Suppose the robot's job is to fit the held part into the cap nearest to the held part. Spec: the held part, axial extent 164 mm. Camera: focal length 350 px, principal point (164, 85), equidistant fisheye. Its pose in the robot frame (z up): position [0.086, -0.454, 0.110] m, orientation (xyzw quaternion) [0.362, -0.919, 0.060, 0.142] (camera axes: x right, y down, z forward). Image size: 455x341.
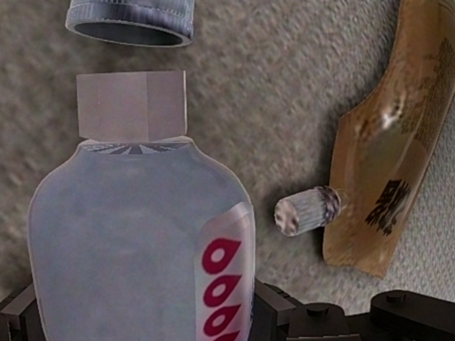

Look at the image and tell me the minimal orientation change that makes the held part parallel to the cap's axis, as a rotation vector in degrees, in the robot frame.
[1, 1, -9]

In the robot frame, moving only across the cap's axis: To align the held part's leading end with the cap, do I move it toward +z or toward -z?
-z

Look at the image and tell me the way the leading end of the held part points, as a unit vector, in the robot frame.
[0.71, -0.70, 0.03]

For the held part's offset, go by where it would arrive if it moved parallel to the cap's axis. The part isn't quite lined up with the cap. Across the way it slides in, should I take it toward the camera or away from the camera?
away

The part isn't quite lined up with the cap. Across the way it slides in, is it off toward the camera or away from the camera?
toward

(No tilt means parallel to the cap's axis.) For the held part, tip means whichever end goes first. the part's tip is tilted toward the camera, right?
yes

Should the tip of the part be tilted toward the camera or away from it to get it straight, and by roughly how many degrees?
Away from the camera, 3°

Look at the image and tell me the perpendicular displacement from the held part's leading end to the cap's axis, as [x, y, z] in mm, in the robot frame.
[1.1, 0.7, -4.5]

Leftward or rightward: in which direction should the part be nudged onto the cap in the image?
Leftward

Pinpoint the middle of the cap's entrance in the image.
(128, 34)

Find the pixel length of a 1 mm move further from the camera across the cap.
0.7

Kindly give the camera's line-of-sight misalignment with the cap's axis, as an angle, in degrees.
81

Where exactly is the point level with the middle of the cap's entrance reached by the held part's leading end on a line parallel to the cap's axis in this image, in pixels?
(137, 33)

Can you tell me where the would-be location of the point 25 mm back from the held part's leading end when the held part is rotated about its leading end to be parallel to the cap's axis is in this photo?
(119, 180)
